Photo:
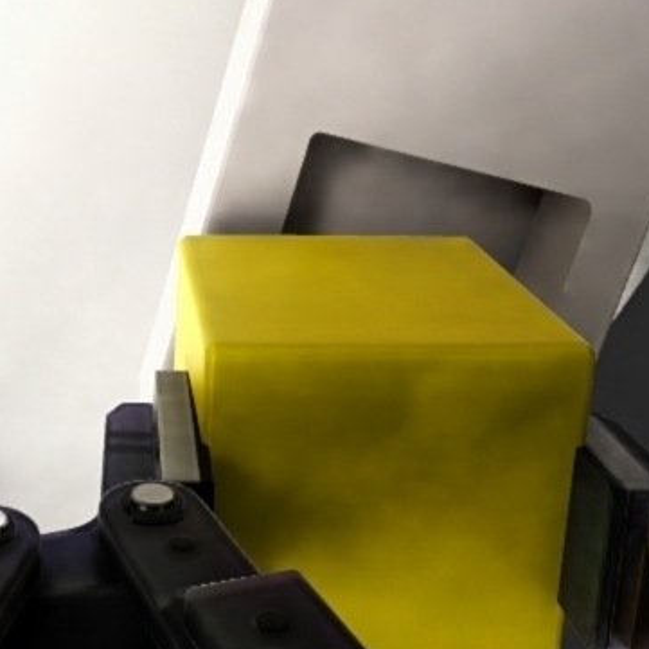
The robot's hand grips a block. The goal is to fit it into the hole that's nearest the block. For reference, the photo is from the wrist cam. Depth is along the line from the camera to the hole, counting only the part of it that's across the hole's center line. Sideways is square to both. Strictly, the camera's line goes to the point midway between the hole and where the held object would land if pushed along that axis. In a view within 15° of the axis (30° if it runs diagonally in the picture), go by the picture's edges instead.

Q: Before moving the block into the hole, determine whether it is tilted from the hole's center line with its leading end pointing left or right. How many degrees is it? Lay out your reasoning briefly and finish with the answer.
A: Leading end at (316, 372)
30 mm back along its center line: (353, 454)
If it were straight, that would be at (351, 455)
The difference has a component of 2.1 px right
At about 6.85 px/mm, that's 2.1 / 6.85 = 0.3 mm
Its back end leans asin(0.3 / 30) = 1° that way, so its leading end points left
Answer: Left, 1°
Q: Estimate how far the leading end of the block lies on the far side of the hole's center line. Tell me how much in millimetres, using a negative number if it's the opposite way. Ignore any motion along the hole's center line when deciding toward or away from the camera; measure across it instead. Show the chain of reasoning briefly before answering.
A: Leading end at (316, 372), hole at (408, 302)
Gap along the axis ≈ 5.2 mm
Pushed straight in, it lands at (312, 361)
Its miss has a component of 6.8 px away from the camera
Scale that way ≈ 5.29 px/mm
Offset = 6.8 / 5.29 = 1.3 mm
Answer: 1.3
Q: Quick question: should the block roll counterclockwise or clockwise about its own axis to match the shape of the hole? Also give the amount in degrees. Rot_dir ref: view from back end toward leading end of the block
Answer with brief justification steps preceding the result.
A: Across its leading end, its midline runs from (173, 371) to (460, 374)
Matched to the hole, that would run from (178, 339) to (453, 406)
So it's rolled about 14° counterclockwise
Answer: Clockwise, 14°
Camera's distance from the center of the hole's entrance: 19.7 cm
